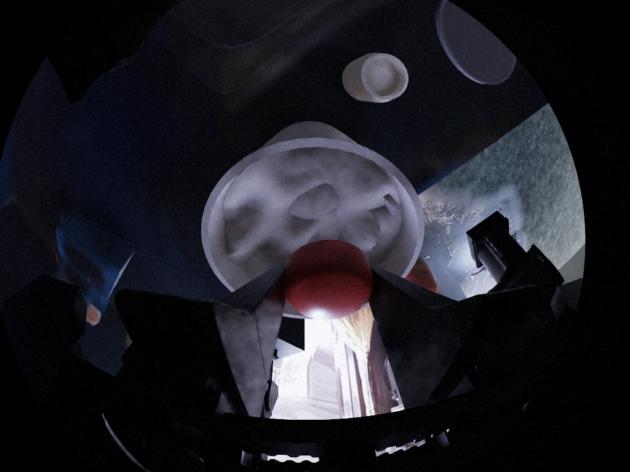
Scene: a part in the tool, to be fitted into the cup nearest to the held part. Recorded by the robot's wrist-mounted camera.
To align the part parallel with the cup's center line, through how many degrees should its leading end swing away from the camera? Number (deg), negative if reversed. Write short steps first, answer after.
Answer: Leading end at (327, 272)
10 mm back along its center line: (328, 288)
If it were straight, that would be at (328, 288)
The difference has a component of 0.2 px further from the camera
At about 1.36 px/mm, that's 0.2 / 1.36 = 0.1 mm
Its back end leans asin(0.1 / 10) = 1° that way, so its leading end points nearer to the camera
Answer: +1
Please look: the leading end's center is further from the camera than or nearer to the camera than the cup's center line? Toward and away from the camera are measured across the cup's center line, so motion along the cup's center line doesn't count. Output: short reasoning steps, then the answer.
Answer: Leading end at (327, 272), cup at (314, 256)
Gap along the axis ≈ 3.6 mm
Pushed straight in, it lands at (326, 267)
Its miss has a component of 11.8 px further from the camera
Scale that way ≈ 1.46 px/mm
Offset = 11.8 / 1.46 = 8.1 mm
Answer: Further
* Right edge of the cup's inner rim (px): (416, 247)
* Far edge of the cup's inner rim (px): (320, 315)
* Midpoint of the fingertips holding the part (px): (322, 274)
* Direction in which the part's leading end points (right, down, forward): [-0.03, -0.61, 0.79]
